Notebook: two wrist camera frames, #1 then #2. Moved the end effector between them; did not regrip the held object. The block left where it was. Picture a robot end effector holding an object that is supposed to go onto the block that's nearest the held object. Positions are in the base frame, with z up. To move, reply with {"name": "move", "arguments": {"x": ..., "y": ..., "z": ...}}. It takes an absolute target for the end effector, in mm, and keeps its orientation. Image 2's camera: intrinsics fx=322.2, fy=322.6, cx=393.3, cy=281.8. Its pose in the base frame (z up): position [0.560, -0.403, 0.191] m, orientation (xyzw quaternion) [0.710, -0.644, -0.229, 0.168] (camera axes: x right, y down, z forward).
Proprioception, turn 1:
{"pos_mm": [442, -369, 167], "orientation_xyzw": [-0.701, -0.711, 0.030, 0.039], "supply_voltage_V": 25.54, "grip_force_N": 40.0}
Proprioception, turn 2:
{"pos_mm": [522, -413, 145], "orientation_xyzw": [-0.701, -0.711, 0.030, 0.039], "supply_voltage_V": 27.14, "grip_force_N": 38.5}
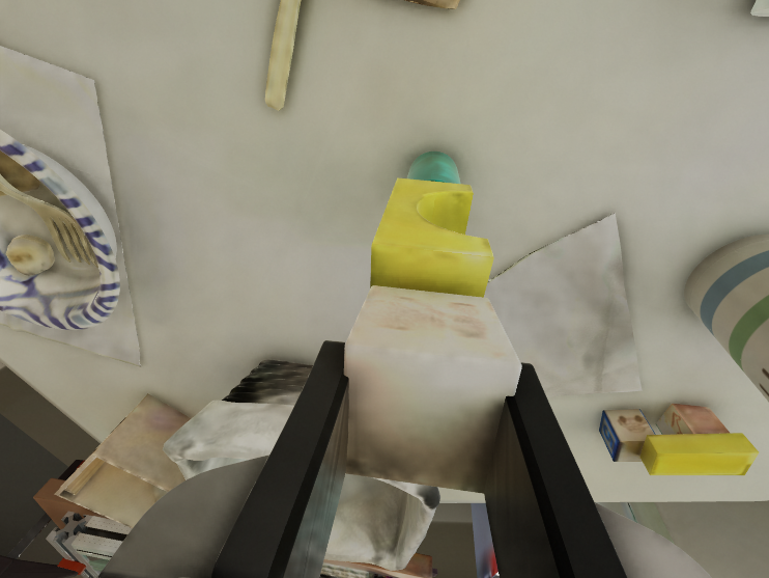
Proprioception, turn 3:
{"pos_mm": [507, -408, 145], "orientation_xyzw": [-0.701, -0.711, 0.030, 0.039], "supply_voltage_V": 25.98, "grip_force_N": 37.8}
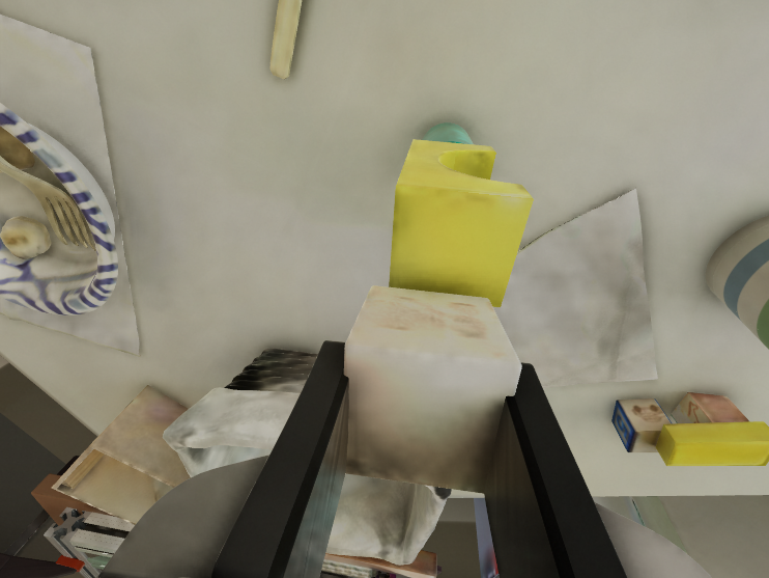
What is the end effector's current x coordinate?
507
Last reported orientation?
[-0.701, -0.711, 0.030, 0.039]
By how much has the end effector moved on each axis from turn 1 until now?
[65, -39, -22]
